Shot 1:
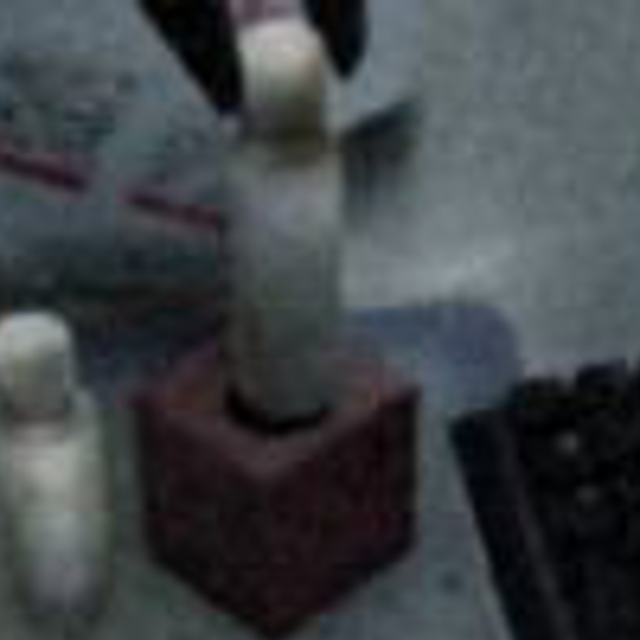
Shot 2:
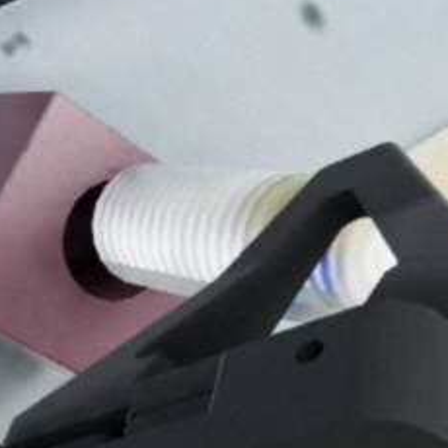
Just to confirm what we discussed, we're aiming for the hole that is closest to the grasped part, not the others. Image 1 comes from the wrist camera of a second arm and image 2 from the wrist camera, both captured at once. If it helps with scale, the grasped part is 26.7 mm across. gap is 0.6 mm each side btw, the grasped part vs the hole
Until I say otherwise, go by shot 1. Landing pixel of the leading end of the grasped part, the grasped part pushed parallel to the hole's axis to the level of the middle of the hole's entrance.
(290, 410)

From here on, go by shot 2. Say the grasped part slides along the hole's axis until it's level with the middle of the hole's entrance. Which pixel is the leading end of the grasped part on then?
(128, 221)

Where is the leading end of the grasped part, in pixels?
(140, 223)

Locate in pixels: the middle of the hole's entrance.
(118, 239)

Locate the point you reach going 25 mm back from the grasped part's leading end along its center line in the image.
(203, 232)

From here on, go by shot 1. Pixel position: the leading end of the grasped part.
(290, 388)

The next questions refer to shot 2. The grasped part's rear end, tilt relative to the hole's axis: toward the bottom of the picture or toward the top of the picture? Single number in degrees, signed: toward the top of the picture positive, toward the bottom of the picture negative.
+1

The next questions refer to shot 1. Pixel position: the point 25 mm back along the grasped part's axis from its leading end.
(286, 291)

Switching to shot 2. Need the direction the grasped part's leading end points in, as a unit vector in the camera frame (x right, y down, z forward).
[-0.51, -0.02, 0.86]

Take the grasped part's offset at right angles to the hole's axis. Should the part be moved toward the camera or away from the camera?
toward the camera

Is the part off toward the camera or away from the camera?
away from the camera

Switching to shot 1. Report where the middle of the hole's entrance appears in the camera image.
(278, 401)

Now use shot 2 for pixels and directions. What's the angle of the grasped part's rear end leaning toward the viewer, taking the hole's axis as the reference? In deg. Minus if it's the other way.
-1

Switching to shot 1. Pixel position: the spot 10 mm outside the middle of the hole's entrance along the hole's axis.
(277, 363)

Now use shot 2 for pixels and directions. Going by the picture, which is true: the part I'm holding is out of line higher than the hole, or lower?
higher

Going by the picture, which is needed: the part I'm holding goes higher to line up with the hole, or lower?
lower

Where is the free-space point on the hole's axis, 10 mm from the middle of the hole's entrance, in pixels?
(139, 244)
